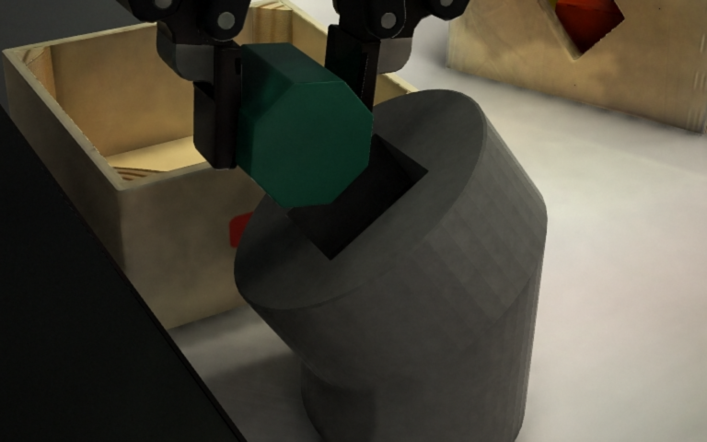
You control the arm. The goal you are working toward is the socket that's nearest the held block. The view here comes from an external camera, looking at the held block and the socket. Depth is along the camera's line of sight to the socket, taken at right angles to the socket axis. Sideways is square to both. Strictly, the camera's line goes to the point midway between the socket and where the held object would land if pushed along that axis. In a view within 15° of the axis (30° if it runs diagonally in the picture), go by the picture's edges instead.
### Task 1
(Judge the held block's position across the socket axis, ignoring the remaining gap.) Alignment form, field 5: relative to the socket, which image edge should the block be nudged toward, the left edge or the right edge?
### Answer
Right edge

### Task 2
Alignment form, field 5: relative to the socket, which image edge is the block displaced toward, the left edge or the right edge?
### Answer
Left edge

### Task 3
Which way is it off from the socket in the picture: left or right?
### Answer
Left

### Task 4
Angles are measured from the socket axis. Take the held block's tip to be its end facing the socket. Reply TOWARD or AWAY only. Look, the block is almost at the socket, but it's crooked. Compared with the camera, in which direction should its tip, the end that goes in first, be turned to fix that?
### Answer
TOWARD

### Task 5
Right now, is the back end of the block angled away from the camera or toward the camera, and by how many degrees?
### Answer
Toward the camera, 7 degrees

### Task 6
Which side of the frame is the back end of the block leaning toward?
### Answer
Left

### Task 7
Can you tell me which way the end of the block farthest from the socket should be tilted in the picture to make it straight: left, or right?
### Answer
Right

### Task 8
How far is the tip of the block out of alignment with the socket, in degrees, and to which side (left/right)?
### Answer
3 degrees, right

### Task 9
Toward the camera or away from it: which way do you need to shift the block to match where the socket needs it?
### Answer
Toward
